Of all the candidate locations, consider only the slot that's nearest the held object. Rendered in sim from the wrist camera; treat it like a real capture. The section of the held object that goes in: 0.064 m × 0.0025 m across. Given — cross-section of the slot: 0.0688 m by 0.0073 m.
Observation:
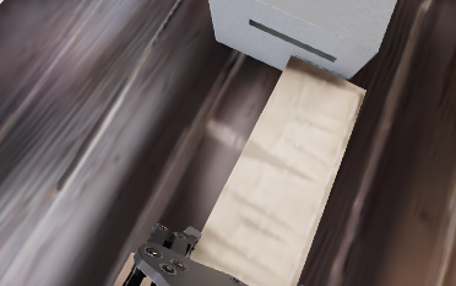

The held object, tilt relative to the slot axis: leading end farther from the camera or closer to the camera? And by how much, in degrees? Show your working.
If it were straight, the held object would be seen about 62° from end-on
It's seen about 56° from end-on
Its back end leans 62 - 56 = 6° closer to the camera, so its leading end points farther from the camera
So: farther, 6°
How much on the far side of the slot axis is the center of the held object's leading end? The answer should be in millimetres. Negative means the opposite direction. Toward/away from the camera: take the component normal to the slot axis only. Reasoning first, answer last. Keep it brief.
Leading end at [328, 73], slot at [292, 41]
Gap along the axis ≈ 2.2 mm
Pushed straight in, it lands at [329, 70]
Its miss has a component of 13.0 px farther from the camera
Scale that way ≈ 0.67 px/mm
Offset = 13.0 / 0.67 = 19.4 mm
So: 19.4
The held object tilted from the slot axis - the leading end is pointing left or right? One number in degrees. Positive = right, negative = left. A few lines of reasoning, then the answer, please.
Leading end at [328, 73]
50 mm back along its center line: [304, 128]
If it were straight, that would be at [304, 130]
The difference has a component of 1.2 px left
At about 1.4 px/mm, that's 1.2 / 1.4 = 0.9 mm
Its back end leans asin(0.9 / 50) = 1° that way, so its leading end points right
So: 1
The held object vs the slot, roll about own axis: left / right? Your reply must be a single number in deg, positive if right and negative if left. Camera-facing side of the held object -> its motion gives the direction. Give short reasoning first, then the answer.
Across its leading end, its midline runs from [291, 55] to [365, 90]
Matched to the slot, that would run from [291, 55] to [365, 91]
So it's rolled about 0°
So: 0
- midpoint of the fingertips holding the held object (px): [243, 270]
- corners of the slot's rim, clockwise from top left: [249, 18], [337, 58], [334, 62], [249, 24]
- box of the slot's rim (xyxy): [249, 18, 337, 62]
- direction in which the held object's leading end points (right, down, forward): [0.42, -0.83, 0.36]
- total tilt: 6°
